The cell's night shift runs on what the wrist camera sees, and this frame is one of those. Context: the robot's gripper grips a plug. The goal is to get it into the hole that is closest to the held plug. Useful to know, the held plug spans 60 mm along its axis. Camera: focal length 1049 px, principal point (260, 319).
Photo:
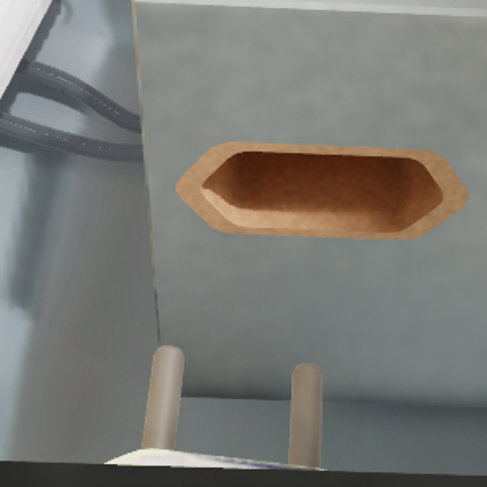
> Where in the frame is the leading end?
(239, 358)

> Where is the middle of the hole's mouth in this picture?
(322, 193)

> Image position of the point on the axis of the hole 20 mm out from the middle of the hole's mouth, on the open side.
(324, 296)

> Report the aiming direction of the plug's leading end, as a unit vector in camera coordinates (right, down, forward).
[0.05, -0.83, 0.55]

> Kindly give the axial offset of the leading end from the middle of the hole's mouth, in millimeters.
31.2 mm

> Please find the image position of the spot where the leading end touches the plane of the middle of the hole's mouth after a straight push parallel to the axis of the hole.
(245, 190)

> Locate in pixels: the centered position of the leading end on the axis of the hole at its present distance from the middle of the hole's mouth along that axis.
(325, 361)

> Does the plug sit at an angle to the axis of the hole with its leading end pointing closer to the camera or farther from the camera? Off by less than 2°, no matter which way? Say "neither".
neither

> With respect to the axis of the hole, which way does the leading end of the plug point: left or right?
Right

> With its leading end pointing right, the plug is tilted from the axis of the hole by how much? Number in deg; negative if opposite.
+2

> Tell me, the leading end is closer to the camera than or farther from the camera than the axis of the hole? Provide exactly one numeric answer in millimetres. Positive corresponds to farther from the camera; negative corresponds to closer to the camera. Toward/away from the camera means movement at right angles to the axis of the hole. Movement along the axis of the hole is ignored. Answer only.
-0.6
